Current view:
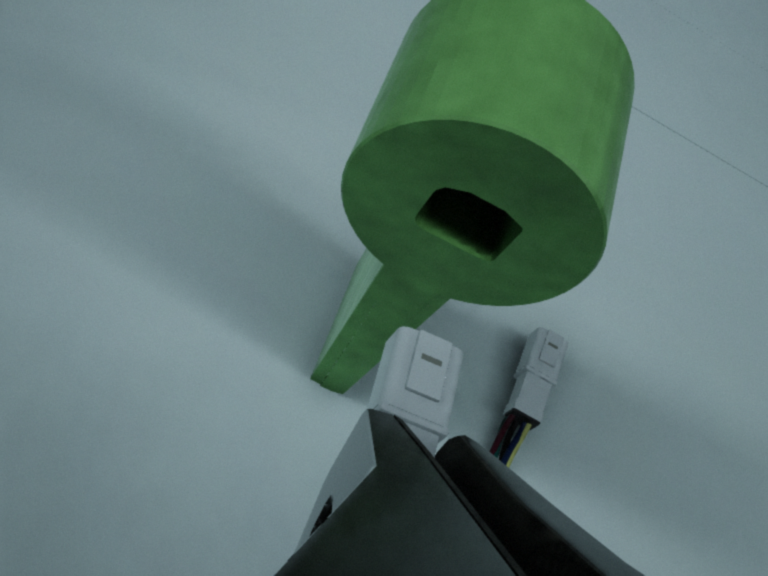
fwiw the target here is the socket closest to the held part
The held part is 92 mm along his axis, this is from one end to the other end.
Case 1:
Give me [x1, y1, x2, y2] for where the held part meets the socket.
[270, 170, 650, 550]
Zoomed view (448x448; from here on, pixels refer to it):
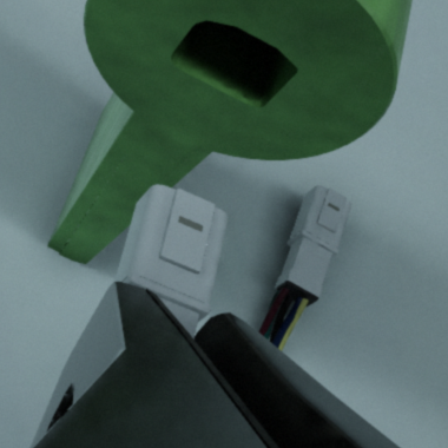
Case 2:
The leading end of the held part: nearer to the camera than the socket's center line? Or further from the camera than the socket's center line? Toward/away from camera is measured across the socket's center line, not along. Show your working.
Leading end at (183, 208), socket at (233, 62)
Gap along the axis ≈ 27.4 mm
Pushed straight in, it lands at (233, 53)
Its miss has a component of 9.3 px nearer to the camera
Scale that way ≈ 4.59 px/mm
Offset = 9.3 / 4.59 = 2.0 mm
Final answer: Nearer
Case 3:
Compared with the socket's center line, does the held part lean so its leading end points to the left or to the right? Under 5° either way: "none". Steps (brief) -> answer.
Leading end at (183, 208)
10 mm back along its center line: (163, 275)
If it were straight, that would be at (162, 274)
The difference has a component of 1.5 px to the right
At about 8.25 px/mm, that's 1.5 / 8.25 = 0.2 mm
Its rear end leans asin(0.2 / 10) = 1° that way, so its leading end points to the left
Final answer: none
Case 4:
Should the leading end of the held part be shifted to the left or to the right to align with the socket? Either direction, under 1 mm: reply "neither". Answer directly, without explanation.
neither
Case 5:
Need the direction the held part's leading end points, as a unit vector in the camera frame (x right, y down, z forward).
[0.27, -0.77, 0.57]
